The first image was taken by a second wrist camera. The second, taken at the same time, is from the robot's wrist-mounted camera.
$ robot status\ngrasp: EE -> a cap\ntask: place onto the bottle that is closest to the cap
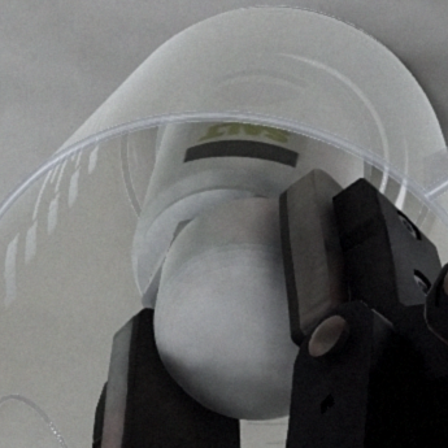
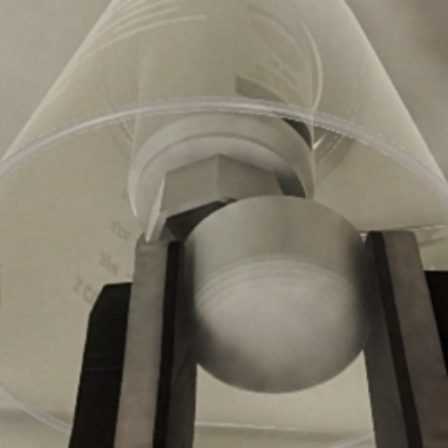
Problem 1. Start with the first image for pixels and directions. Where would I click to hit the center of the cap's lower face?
[263, 295]
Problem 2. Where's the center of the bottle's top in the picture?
[222, 311]
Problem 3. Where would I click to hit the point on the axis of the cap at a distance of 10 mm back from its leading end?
[254, 324]
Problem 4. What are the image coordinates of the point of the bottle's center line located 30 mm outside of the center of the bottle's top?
[194, 416]
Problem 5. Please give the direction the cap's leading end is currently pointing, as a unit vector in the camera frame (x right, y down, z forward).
[0.11, -0.41, 0.90]
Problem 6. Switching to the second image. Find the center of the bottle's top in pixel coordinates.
[219, 254]
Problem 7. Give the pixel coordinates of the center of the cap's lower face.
[273, 275]
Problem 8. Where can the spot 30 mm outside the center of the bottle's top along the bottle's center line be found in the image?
[212, 401]
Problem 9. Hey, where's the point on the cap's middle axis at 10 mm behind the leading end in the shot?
[276, 317]
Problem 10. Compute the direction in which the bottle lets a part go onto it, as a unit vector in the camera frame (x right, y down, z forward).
[-0.03, -0.72, 0.69]
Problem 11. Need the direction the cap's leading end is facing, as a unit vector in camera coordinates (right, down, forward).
[-0.03, -0.68, 0.73]
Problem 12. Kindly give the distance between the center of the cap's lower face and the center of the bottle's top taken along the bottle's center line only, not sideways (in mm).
5
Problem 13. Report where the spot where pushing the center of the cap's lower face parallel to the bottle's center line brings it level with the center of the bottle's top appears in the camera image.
[272, 254]
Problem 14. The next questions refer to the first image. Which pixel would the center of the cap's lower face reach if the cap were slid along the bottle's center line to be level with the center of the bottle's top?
[266, 280]
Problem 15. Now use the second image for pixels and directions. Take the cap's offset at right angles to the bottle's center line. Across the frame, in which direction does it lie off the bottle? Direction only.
right
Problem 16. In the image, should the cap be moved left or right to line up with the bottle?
Left
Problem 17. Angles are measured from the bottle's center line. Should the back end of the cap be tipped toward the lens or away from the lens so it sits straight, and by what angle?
Away from the lens, 3°
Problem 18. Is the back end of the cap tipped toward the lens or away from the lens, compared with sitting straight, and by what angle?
Toward the lens, 3°
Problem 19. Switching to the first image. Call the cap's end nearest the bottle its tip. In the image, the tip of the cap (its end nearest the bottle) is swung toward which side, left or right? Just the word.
right
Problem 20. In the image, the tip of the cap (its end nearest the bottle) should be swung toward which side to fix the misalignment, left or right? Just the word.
left
